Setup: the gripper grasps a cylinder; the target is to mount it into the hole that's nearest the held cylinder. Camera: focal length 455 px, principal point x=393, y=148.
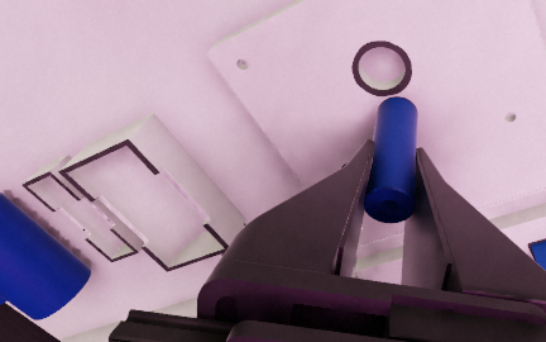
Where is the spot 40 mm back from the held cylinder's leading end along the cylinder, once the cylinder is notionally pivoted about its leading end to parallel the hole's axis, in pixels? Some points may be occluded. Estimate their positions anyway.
x=390, y=178
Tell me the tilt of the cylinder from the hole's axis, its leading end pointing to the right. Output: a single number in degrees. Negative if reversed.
0
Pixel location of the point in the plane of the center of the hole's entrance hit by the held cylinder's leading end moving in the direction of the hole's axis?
x=397, y=111
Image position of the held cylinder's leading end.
x=397, y=113
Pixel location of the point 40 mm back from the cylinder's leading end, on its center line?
x=390, y=185
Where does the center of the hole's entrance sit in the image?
x=381, y=69
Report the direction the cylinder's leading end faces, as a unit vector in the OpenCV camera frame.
[0.06, -0.62, 0.78]
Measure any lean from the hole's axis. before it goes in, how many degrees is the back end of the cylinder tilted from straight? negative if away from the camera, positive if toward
-4°
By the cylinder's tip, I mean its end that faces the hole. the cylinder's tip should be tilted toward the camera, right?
no
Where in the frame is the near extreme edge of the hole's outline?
x=384, y=47
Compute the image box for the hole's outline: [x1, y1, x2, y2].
[358, 47, 405, 90]
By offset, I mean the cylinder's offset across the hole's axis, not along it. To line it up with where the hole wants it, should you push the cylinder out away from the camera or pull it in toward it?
Pull in
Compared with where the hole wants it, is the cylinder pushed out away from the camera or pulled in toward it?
Pushed out
